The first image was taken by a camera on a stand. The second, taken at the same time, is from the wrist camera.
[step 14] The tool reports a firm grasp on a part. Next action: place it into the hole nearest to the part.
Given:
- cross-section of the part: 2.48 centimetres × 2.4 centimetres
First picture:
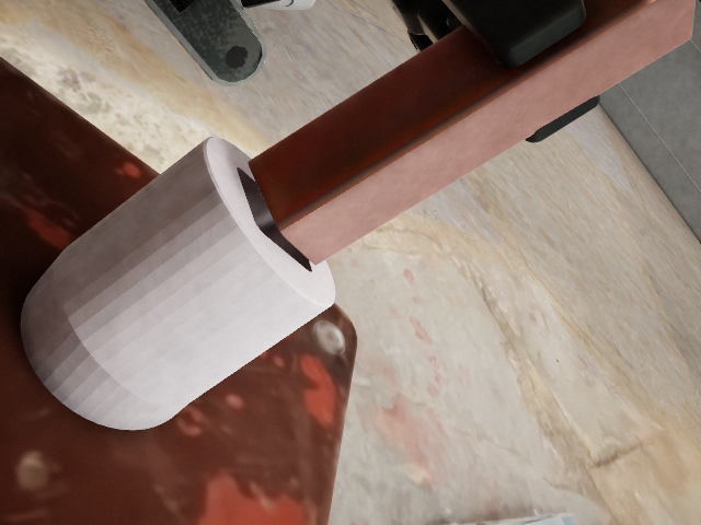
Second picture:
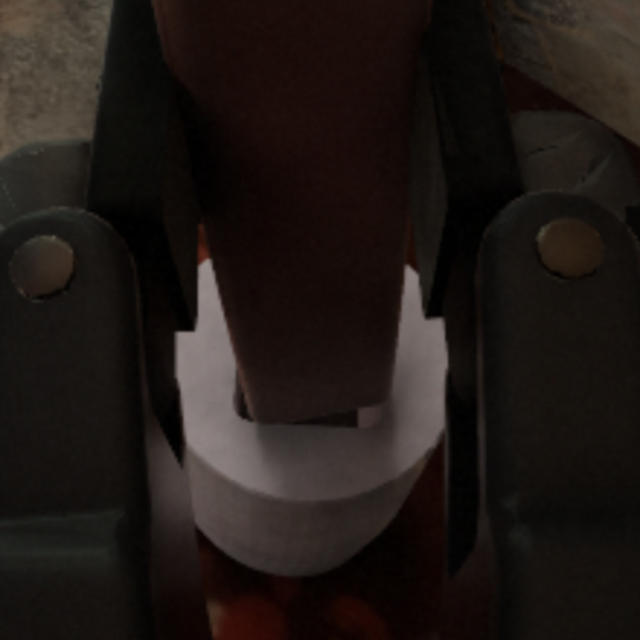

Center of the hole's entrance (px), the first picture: (274,219)
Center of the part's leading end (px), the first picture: (282,214)
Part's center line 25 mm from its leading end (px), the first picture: (365,163)
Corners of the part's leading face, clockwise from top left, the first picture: (244,157), (285,198), (318,269), (279,233)
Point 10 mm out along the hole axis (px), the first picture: (305,197)
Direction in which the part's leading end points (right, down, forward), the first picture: [-0.85, 0.51, 0.13]
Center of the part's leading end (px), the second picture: (309,349)
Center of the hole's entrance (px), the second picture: (309,355)
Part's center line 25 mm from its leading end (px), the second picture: (304,276)
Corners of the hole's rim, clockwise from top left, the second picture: (243,286), (381,295), (381,428), (232,420)
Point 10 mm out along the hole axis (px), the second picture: (313,330)
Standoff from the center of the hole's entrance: 2 mm
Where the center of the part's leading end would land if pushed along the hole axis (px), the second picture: (308,355)
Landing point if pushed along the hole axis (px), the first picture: (275,220)
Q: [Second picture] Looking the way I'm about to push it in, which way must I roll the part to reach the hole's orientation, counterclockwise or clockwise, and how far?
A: Clockwise, 13°.
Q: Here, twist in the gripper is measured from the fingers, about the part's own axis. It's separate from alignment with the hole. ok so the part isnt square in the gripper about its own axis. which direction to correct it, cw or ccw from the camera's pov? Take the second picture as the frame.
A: cw
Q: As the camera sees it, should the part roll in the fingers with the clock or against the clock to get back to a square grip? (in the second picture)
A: with the clock
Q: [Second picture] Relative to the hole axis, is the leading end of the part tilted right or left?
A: Right
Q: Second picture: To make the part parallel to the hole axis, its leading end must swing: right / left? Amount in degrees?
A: 6° left
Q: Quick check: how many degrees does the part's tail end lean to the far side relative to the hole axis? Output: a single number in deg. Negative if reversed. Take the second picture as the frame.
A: -1
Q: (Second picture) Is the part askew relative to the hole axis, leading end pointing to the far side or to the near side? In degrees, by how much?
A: 1° to the far side
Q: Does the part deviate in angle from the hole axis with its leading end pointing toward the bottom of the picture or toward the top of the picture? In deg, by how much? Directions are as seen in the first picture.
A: 4° up
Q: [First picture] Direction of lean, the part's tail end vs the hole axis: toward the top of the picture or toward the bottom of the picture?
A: Down
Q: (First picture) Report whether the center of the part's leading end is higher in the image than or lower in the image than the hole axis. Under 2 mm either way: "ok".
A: ok
